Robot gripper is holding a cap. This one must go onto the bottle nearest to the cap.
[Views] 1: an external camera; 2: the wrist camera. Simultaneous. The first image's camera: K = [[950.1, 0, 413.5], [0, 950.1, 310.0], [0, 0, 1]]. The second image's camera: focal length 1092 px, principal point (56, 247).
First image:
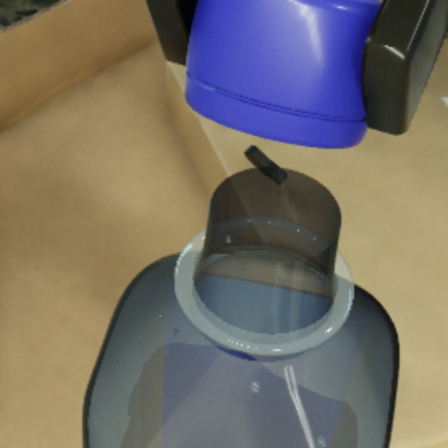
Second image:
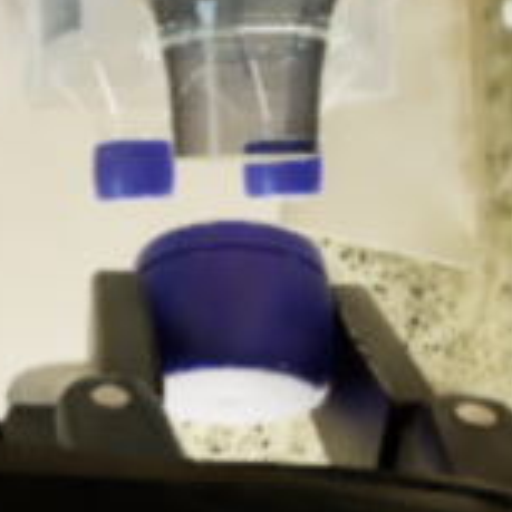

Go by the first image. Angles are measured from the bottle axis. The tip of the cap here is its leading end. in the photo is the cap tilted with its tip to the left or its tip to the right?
left

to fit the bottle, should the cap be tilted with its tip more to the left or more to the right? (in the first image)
right

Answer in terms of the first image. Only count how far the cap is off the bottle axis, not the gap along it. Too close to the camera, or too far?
Too far.

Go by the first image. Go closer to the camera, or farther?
Closer.

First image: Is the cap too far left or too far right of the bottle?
left

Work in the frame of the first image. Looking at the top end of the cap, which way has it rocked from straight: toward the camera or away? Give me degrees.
Away from the camera, 27.8°

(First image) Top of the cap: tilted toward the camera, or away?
Away
